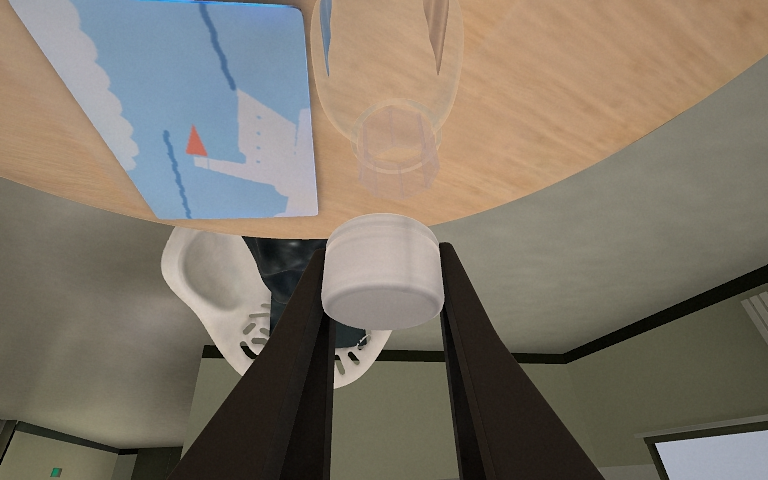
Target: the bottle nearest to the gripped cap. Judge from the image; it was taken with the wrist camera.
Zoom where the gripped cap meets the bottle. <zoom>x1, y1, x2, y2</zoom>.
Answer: <zoom>270, 100, 580, 410</zoom>
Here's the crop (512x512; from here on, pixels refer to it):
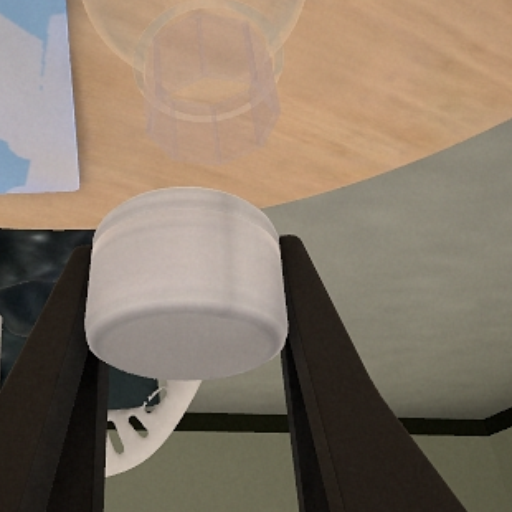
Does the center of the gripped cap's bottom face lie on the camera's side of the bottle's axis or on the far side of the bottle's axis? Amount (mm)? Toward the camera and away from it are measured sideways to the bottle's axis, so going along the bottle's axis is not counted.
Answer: 1.1 mm to the far side
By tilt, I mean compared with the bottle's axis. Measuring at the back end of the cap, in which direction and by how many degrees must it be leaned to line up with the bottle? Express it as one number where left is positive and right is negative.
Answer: -3°
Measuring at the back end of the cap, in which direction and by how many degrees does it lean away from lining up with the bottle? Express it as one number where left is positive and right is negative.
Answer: +3°
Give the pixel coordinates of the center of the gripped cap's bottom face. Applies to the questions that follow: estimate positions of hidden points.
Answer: [185, 235]
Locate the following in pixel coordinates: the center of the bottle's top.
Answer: [212, 123]
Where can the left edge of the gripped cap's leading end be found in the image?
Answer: [99, 239]
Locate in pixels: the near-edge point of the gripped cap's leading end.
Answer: [178, 181]
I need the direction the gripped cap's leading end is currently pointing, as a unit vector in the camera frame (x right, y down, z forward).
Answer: [0.00, -0.84, 0.55]
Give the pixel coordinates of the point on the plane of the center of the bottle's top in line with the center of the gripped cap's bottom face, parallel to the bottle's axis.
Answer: [178, 129]
